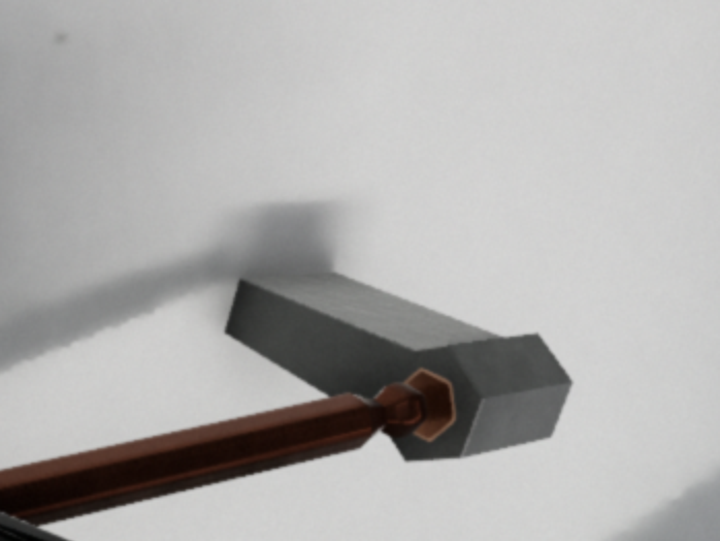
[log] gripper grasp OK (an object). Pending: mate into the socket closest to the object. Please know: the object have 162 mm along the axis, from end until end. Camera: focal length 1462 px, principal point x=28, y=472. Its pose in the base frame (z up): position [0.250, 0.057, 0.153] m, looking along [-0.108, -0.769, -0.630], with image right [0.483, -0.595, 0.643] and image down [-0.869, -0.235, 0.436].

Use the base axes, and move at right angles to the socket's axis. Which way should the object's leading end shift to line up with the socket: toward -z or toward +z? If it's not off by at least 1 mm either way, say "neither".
neither

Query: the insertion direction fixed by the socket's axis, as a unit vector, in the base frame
[0.40, -0.92, 0.00]

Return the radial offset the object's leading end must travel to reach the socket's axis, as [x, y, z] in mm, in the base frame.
[0.1, 0.0, 0.2]

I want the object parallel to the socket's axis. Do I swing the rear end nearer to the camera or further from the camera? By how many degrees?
nearer, 16.5 degrees

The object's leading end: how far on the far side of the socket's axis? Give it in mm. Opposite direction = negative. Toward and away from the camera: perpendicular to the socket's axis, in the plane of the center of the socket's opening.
0.2
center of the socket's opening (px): x=425, y=405
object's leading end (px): x=418, y=406
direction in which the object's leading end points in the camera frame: [0.89, -0.19, 0.42]
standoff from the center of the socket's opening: 1.6 mm
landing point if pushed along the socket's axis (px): x=424, y=405
